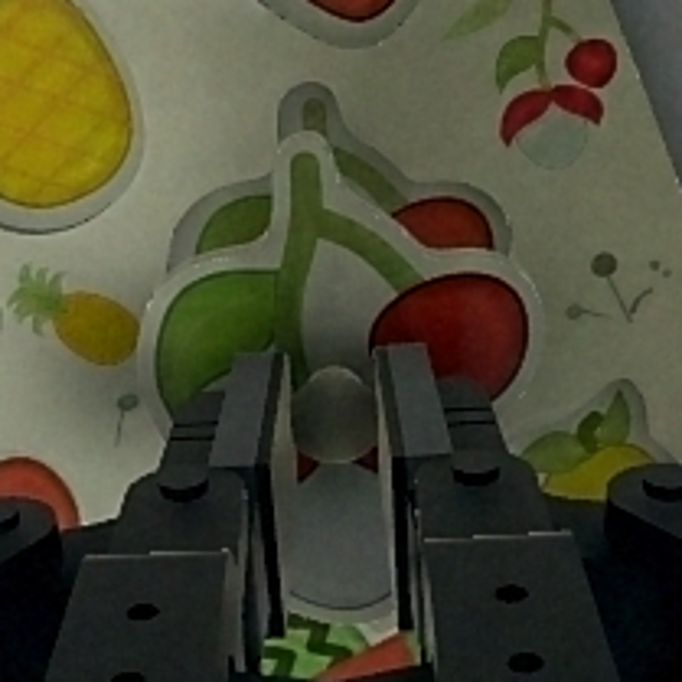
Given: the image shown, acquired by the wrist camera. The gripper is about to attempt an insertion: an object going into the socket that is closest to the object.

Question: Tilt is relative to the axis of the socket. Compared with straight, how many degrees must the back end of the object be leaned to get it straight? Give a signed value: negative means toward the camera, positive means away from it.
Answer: -6.6°
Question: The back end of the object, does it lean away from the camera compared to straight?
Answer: Yes
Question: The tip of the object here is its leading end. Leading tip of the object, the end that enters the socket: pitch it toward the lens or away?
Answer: Away
